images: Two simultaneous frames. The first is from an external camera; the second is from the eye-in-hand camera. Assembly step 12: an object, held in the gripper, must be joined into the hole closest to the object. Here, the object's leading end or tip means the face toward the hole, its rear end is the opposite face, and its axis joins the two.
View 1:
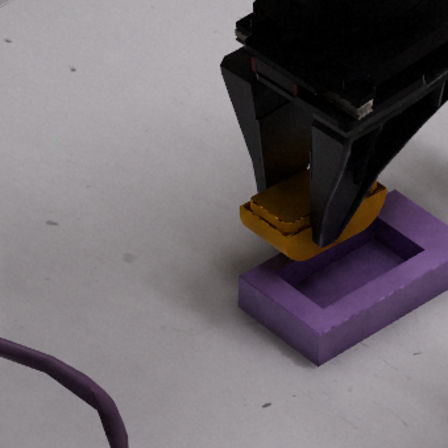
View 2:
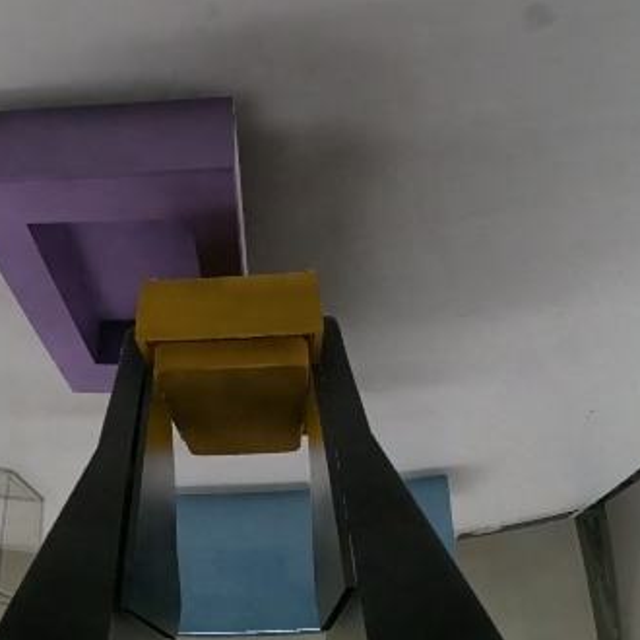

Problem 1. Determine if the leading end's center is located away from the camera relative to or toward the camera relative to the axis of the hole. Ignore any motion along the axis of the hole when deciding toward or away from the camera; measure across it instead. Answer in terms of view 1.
away
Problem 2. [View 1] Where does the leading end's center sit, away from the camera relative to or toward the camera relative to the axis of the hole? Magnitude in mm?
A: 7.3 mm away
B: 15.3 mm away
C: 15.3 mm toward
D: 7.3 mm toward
B
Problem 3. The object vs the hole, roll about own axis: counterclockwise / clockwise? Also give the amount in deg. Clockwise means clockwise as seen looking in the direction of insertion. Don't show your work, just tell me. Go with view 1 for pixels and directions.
0 degrees
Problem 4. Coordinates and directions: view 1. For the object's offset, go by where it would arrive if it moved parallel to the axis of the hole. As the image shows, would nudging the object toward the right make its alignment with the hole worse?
No
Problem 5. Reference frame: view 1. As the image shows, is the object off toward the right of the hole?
No
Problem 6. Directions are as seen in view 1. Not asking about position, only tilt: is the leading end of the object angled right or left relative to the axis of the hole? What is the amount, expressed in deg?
left, 2 degrees
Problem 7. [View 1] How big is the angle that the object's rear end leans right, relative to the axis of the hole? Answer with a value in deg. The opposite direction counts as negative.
+2
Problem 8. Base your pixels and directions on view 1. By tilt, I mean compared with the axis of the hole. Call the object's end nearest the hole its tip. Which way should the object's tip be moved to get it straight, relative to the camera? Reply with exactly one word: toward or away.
away
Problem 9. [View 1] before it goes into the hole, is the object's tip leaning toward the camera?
yes
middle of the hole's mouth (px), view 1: (350, 261)
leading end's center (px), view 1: (311, 229)
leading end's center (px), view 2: (236, 317)
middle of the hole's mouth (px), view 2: (134, 305)
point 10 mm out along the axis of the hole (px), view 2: (130, 343)
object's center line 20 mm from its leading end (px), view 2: (239, 402)
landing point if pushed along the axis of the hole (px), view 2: (236, 296)
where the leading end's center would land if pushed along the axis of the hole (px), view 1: (311, 238)
